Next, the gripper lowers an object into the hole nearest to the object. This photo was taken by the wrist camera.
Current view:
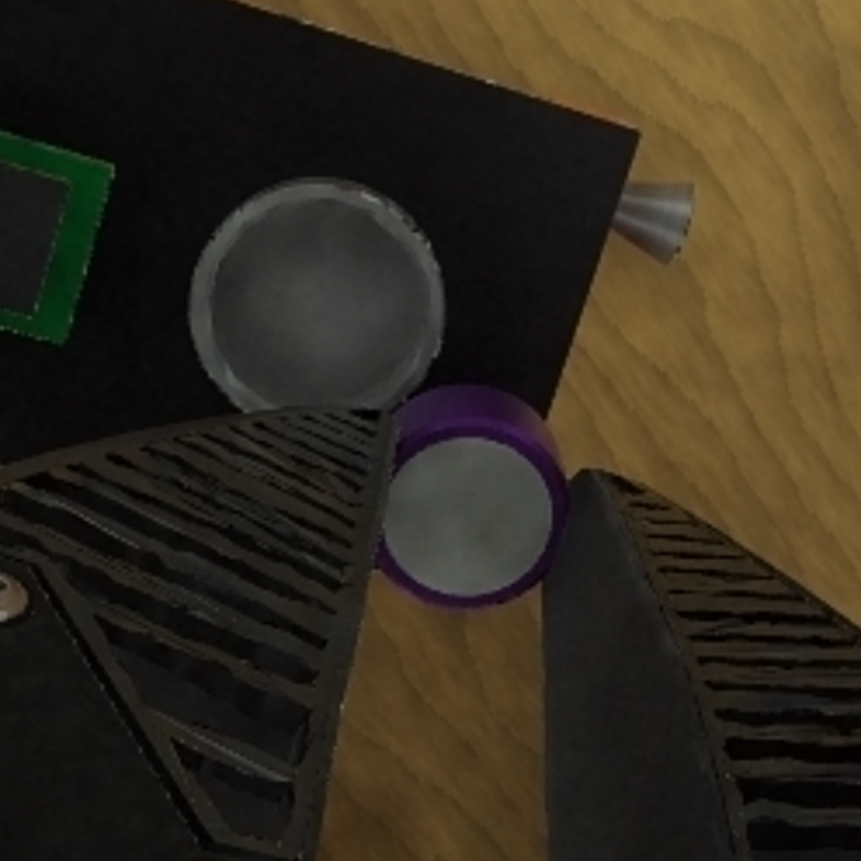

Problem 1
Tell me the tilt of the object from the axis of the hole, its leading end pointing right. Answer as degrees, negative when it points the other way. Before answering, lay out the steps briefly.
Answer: Leading end at (464, 475)
10 mm back along its center line: (467, 517)
If it were straight, that would be at (470, 508)
The difference has a component of 2.5 px left
At about 11.65 px/mm, that's 2.5 / 11.65 = 0.2 mm
Its rear end leans asin(0.2 / 10) = 1° that way, so its leading end points right
Final answer: 1

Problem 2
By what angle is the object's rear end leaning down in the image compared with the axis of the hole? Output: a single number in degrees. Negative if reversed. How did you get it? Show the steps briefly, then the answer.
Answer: Leading end at (464, 475)
10 mm back along its center line: (467, 517)
If it were straight, that would be at (470, 508)
The difference has a component of 9.6 px down in the image
At about 11.17 px/mm, that's 9.6 / 11.17 = 0.9 mm
Its rear end leans asin(0.9 / 10) = 5° that way, so its leading end points up in the image
Final answer: 5

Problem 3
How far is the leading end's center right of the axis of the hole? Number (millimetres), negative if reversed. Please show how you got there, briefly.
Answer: Leading end at (464, 475), hole at (317, 311)
Gap along the axis ≈ 2.6 mm
Pushed straight in, it lands at (463, 468)
Its miss has a component of 142.0 px right
Scale that way ≈ 10.99 px/mm
Offset = 142.0 / 10.99 = 12.9 mm
Final answer: 12.9

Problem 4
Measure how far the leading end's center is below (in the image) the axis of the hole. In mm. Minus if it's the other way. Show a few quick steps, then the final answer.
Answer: Leading end at (464, 475), hole at (317, 311)
Gap along the axis ≈ 2.6 mm
Pushed straight in, it lands at (463, 468)
Its miss has a component of 159.8 px down in the image
Scale that way ≈ 10.65 px/mm
Offset = 159.8 / 10.65 = 15.0 mm
Final answer: 15.0

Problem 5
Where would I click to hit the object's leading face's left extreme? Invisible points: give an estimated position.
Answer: (365, 477)

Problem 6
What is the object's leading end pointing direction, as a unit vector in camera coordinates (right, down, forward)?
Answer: [-0.08, -0.29, 0.95]

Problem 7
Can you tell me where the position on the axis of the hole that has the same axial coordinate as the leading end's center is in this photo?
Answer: (317, 317)
